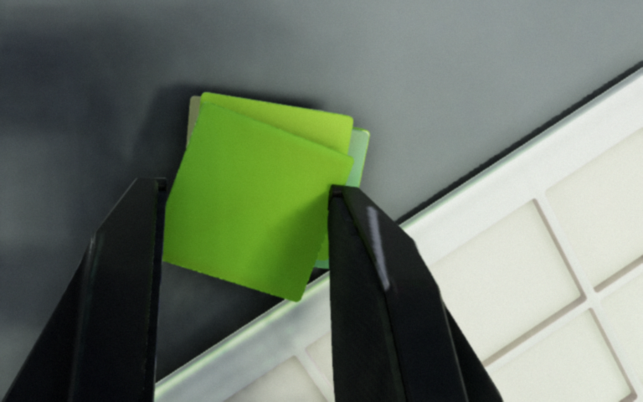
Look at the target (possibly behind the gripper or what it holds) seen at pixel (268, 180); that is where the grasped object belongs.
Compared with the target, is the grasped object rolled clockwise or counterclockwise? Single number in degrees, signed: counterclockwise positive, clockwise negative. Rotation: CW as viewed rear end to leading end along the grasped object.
-12

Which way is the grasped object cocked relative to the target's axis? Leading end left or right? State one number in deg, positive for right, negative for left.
-2

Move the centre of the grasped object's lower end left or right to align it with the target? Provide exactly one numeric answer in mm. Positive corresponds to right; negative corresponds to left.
3.2

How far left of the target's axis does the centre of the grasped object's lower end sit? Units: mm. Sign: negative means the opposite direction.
3.2

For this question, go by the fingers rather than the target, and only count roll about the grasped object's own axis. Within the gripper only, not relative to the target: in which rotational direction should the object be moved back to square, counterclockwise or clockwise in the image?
Counterclockwise

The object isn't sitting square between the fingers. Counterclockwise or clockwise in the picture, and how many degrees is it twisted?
Clockwise, 15°

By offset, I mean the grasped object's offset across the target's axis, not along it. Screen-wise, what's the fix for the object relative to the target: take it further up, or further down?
Take it further up on the screen.

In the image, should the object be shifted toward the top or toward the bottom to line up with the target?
Toward the top

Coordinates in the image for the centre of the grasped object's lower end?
(251, 202)

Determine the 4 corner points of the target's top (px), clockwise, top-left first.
(201, 91), (354, 116), (329, 262), (180, 245)

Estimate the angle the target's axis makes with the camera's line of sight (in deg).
12°

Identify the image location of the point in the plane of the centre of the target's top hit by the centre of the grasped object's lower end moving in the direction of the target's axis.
(250, 197)

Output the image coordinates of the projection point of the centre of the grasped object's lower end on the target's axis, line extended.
(270, 185)
